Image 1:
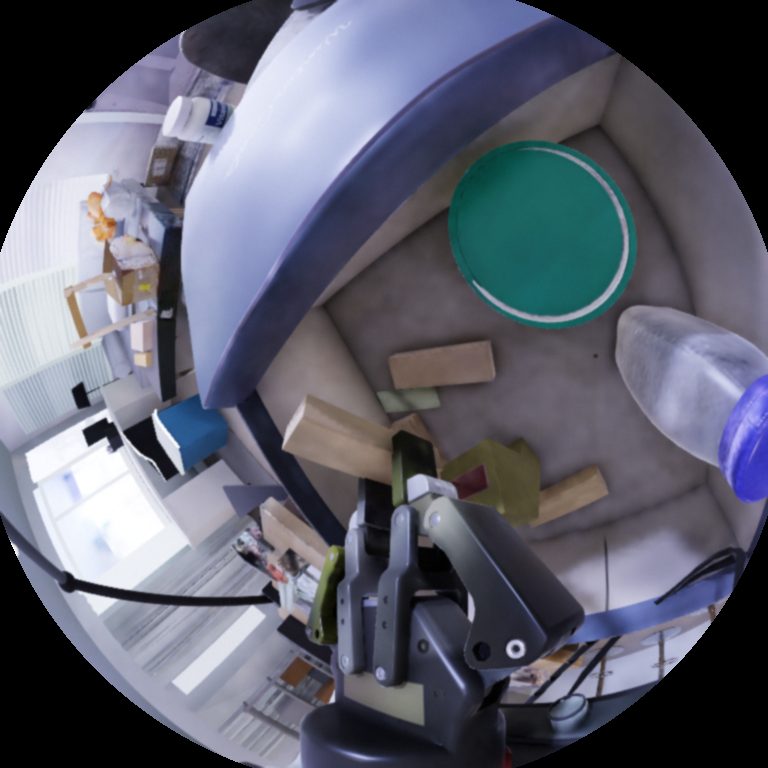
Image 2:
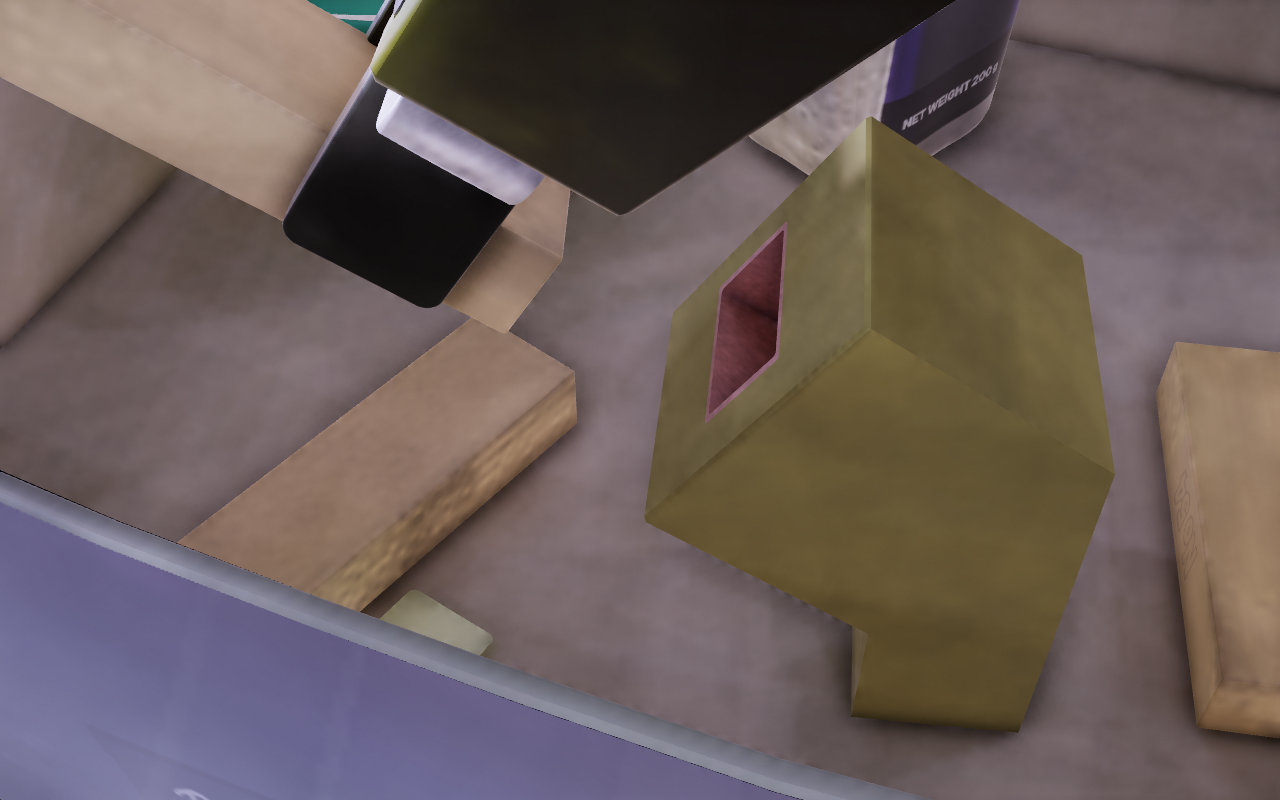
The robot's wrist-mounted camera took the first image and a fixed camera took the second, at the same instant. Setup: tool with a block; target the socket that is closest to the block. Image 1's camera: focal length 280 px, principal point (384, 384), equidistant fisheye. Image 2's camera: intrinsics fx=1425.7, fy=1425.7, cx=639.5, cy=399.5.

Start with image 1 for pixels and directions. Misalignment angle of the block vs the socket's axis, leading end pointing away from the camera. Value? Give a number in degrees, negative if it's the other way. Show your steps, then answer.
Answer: If it were straight, the block would be seen about 51° from end-on
It's seen about 52° from end-on
Its tail end leans 52 - 51 = 1° further from the camera, so its leading end points nearer to the camera
=> -1
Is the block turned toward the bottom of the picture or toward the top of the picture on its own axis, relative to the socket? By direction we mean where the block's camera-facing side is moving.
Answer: up
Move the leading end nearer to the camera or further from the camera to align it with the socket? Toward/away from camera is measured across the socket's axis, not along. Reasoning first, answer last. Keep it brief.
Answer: Image 1: leading end at (425, 471), socket at (468, 484)
Image 2: leading end at (541, 241), socket at (746, 320)
Let g be the gap along the axis, d the offset away from image 1's camera, and s the offset downward in image 1
s ≈ 0.4 mm
In image 1 it looks 24.9 mm out along the axis: 0.67 g + 0.74 d = 24.9
In image 2 it looks 28.8 mm out along the axis: 0.93 g - 0.1 d - 0.36 s = 28.8
Solving: g = 31.7 mm, d = 5.0 mm
=> nearer
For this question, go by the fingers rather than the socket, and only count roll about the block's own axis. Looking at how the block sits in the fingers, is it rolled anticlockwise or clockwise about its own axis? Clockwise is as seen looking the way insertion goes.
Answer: anticlockwise
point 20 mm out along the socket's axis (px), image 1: (446, 477)
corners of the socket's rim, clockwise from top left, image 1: (451, 481), (483, 464), (487, 487), (454, 502)
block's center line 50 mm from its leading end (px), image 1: (343, 442)
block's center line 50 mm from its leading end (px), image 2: (185, 49)
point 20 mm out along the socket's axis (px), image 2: (629, 252)
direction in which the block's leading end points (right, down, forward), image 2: [0.84, 0.43, 0.34]
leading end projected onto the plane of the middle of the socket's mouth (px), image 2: (734, 350)
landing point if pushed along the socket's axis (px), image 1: (463, 483)
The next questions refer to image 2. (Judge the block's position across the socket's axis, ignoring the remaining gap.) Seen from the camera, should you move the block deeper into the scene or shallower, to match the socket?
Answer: Deeper
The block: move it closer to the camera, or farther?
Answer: Farther
